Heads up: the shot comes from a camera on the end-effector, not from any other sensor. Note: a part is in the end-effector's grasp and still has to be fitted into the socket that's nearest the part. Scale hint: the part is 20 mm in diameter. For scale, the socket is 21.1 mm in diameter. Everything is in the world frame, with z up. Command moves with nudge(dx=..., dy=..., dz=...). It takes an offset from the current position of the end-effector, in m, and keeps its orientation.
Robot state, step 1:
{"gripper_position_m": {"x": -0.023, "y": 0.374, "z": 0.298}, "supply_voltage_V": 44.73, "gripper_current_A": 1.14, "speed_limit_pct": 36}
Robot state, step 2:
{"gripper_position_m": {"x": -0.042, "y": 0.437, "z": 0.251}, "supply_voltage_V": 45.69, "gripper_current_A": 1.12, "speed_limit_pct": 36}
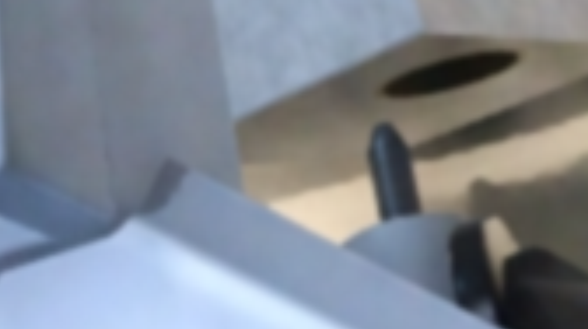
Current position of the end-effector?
{"x": -0.042, "y": 0.437, "z": 0.251}

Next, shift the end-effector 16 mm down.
nudge(dx=0.000, dy=0.000, dz=-0.016)
